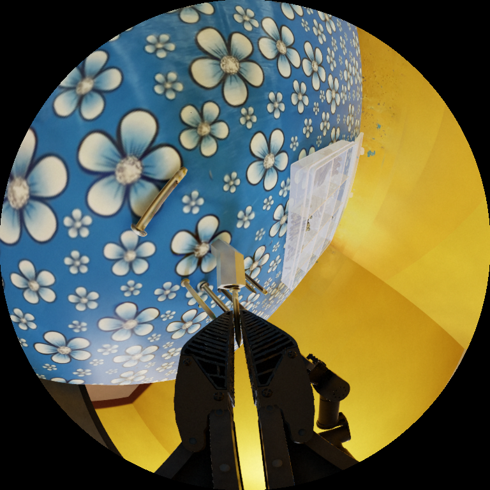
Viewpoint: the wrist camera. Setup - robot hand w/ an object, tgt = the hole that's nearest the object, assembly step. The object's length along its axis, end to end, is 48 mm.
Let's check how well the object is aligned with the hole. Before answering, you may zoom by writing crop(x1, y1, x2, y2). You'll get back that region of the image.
crop(180, 250, 280, 350)
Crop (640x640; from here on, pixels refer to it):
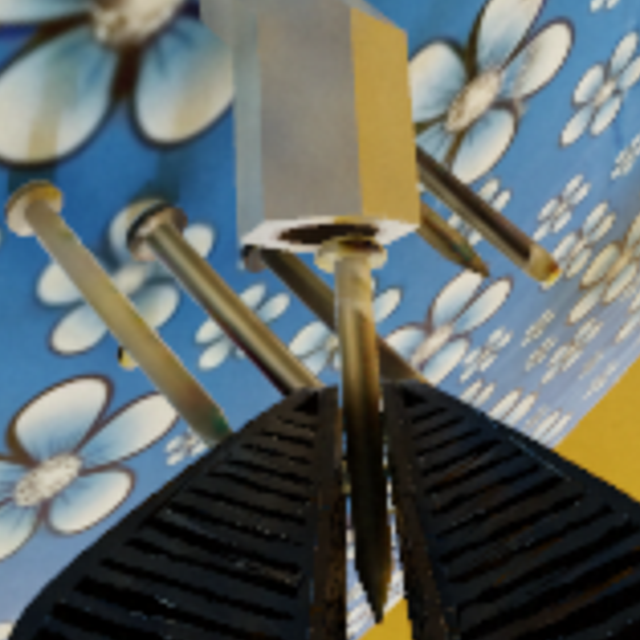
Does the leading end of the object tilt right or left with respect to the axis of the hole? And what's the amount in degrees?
0°
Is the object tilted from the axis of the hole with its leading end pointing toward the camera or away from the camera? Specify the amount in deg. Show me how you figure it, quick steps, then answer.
If it were straight, the object would be seen about 79° from end-on
It's seen about 69° from end-on
Its back end leans 79 - 69 = 10° toward the camera, so its leading end points away from the camera
Answer: Away, 10°
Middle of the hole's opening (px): (328, 234)
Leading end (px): (349, 241)
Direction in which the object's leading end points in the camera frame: [-0.09, -0.81, 0.58]
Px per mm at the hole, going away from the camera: 1.6
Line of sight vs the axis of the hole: 78°
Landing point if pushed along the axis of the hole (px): (349, 231)
